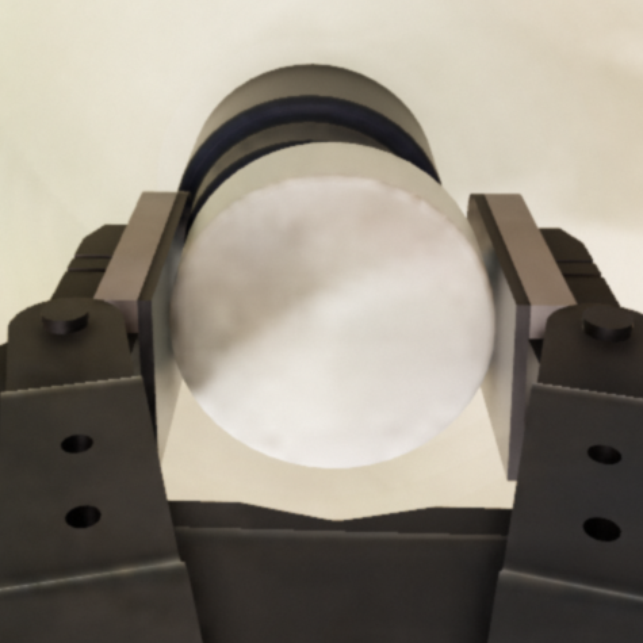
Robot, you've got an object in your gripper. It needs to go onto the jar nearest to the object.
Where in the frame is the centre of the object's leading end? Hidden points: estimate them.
x=330, y=283
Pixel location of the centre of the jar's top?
x=308, y=266
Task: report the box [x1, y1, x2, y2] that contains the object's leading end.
[180, 141, 482, 415]
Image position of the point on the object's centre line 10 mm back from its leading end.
x=331, y=319
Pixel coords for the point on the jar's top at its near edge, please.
x=309, y=146
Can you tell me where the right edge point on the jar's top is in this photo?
x=437, y=268
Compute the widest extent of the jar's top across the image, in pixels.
253 px
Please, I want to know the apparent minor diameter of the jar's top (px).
226 px
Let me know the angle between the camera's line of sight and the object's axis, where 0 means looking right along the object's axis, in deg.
26 deg
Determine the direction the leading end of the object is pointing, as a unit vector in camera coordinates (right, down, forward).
[0.06, -0.27, 0.96]
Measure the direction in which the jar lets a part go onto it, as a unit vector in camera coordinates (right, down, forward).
[0.06, -0.28, 0.96]
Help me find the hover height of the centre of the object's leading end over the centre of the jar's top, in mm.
1.9 mm
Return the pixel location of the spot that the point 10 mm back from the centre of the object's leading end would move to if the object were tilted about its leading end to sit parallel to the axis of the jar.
x=330, y=319
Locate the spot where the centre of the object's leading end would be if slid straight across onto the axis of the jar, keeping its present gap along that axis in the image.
x=308, y=272
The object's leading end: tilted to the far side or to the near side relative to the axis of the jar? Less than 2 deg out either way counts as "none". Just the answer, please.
none
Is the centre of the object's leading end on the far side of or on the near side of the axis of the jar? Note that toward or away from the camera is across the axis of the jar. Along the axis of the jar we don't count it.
far side
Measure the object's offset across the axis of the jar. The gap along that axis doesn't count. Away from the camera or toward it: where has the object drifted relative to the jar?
Away from it
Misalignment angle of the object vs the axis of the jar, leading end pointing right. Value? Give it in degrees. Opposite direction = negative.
0
